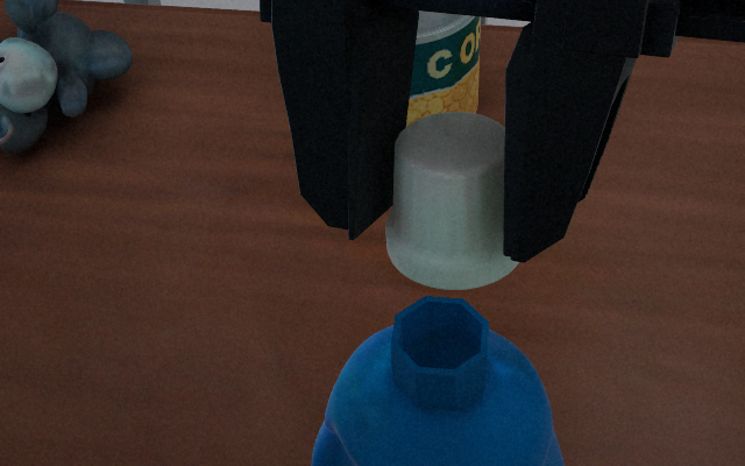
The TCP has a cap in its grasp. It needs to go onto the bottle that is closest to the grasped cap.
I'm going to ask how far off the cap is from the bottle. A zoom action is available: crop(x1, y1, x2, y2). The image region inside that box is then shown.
crop(200, 30, 630, 460)
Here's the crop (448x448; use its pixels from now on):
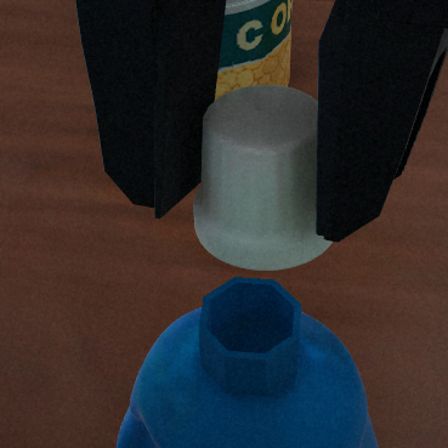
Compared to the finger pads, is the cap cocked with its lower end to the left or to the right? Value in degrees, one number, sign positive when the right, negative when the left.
0
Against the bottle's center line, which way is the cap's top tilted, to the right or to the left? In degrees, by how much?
1 degree left
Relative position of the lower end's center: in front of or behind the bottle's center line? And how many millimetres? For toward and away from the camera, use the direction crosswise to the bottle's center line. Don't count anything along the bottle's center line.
5.6 mm behind
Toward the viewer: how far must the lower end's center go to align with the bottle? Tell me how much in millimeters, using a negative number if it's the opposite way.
5.6
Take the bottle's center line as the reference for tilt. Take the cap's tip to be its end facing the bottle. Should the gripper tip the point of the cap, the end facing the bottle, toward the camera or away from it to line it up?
Away from it
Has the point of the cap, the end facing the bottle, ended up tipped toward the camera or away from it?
Toward the camera
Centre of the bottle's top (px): [250, 316]
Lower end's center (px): [266, 225]
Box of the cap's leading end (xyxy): [194, 181, 338, 273]
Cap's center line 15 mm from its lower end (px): [265, 157]
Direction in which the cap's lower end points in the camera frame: [0.07, 0.78, 0.63]
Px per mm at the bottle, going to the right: 5.2
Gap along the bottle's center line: 20.1 mm
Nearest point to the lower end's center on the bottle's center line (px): [250, 248]
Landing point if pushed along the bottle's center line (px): [265, 293]
